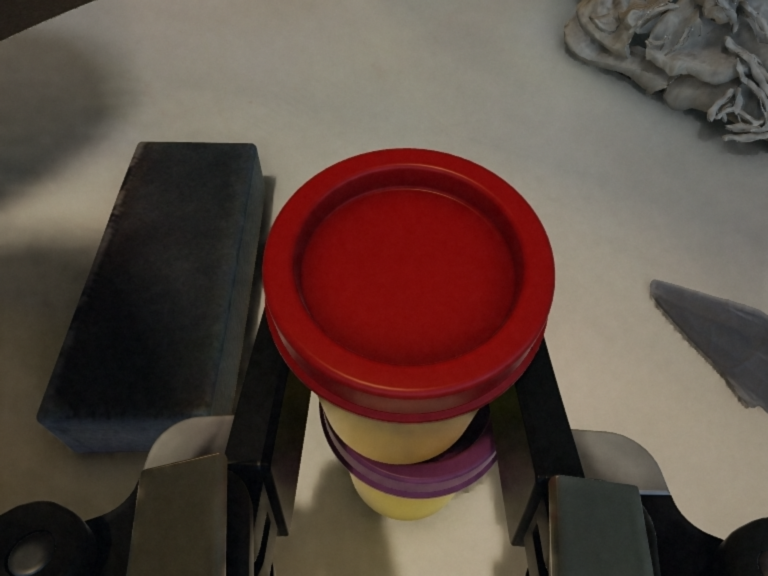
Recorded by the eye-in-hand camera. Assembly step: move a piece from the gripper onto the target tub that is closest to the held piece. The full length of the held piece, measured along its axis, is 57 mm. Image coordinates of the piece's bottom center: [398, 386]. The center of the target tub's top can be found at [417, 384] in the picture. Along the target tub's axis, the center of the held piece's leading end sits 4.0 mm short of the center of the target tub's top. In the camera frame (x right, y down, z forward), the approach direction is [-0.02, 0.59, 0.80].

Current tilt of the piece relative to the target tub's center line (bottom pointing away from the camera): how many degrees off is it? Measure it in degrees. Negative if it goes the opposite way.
7

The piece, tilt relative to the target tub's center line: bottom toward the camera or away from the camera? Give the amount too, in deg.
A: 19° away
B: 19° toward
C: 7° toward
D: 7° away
D

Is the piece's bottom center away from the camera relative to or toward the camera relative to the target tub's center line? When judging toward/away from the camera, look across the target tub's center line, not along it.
toward
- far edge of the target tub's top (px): [427, 305]
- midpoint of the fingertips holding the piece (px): [402, 323]
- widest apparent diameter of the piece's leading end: 154 px
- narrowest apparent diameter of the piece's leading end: 148 px
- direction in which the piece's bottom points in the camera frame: [0.00, 0.49, 0.87]
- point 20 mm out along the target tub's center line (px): [424, 341]
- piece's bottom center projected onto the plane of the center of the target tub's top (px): [398, 393]
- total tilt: 7°
